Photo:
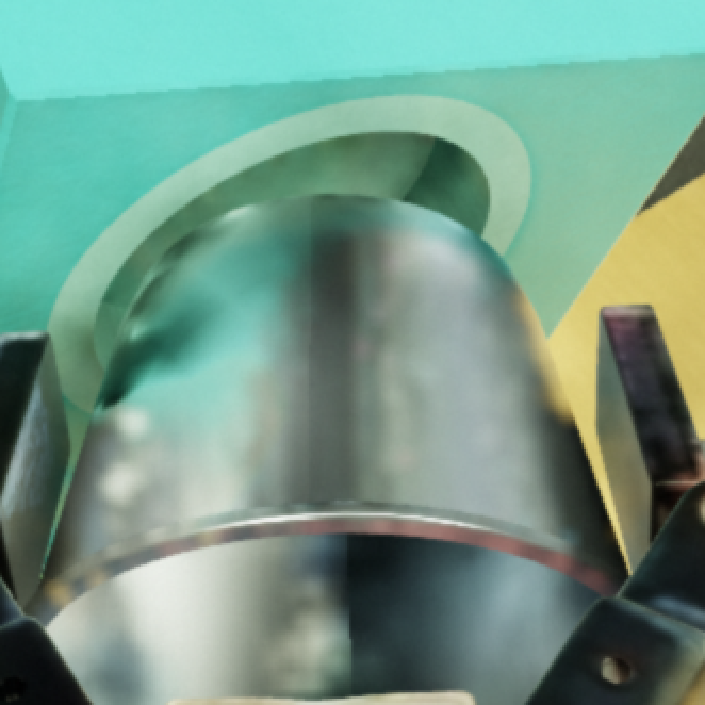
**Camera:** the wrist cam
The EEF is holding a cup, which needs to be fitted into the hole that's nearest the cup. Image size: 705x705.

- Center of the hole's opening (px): [298, 278]
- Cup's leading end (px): [328, 311]
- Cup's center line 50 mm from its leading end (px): [334, 633]
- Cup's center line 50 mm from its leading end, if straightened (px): [479, 616]
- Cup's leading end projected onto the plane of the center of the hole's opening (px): [299, 251]
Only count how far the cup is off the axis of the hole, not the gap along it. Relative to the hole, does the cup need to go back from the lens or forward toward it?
Back from the lens, 7.1 mm.
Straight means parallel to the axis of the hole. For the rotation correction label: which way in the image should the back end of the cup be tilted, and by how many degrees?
Right, 20°
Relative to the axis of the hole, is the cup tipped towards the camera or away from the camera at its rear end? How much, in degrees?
Towards, 11°
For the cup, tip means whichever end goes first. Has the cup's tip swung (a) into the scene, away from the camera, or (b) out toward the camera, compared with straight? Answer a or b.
a
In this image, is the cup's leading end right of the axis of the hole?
Yes
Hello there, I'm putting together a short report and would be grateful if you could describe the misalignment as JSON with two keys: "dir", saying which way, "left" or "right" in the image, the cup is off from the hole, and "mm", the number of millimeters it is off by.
{"dir": "right", "mm": 1.8}
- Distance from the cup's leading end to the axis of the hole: 0.73 cm
